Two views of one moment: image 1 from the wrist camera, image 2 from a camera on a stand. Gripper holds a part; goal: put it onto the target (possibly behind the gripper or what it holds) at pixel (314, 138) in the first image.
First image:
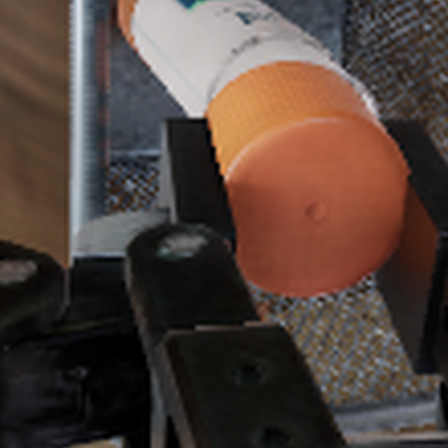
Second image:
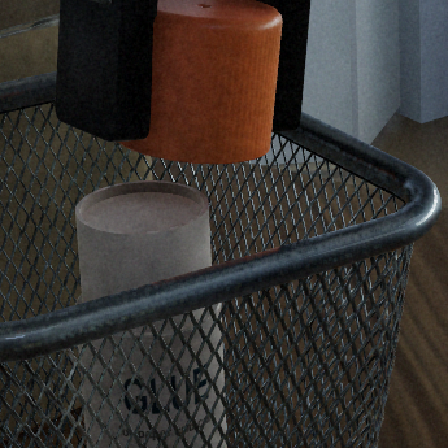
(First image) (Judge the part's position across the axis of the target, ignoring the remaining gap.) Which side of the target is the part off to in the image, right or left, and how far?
Left, 9.2 mm

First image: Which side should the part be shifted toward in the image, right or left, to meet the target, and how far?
Right, 9.2 mm

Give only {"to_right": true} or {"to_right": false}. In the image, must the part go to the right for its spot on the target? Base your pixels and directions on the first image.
{"to_right": true}

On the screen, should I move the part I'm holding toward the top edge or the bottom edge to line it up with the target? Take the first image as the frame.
bottom

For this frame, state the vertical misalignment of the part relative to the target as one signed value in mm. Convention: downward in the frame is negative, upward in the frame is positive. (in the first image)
+3.1 mm

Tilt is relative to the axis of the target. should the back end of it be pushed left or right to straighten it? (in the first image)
right

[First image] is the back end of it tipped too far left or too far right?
left

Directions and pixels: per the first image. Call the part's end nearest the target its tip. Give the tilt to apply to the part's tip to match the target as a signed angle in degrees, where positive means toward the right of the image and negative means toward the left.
-9°
